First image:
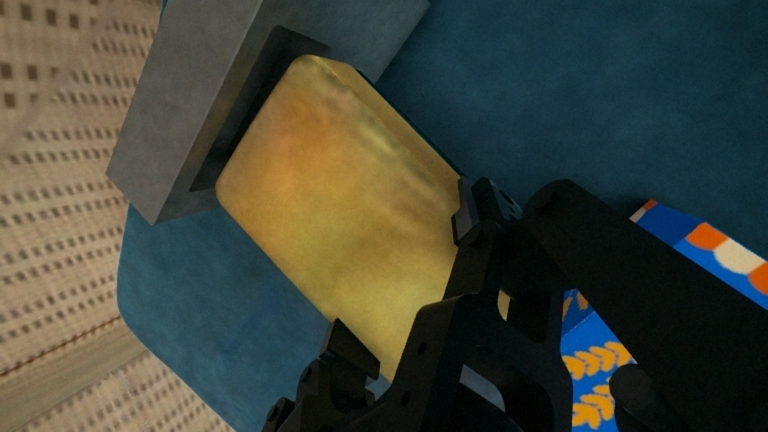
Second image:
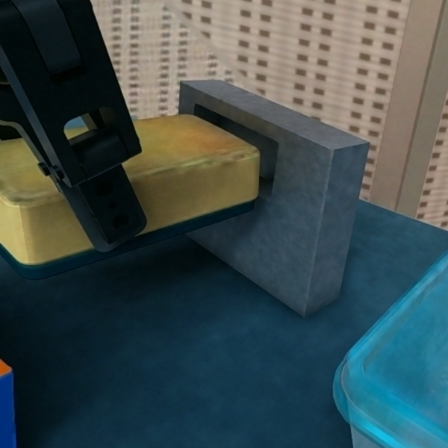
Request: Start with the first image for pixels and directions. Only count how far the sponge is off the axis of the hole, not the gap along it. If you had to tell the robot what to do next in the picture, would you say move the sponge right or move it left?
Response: I'd say move it left.

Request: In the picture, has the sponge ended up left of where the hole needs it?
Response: No

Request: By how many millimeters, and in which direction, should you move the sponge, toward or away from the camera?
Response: 1.9 mm toward the camera

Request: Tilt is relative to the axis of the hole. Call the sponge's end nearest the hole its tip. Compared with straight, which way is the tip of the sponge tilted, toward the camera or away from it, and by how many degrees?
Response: Toward the camera, 5°

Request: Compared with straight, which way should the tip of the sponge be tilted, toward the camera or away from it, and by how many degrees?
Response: Away from the camera, 5°
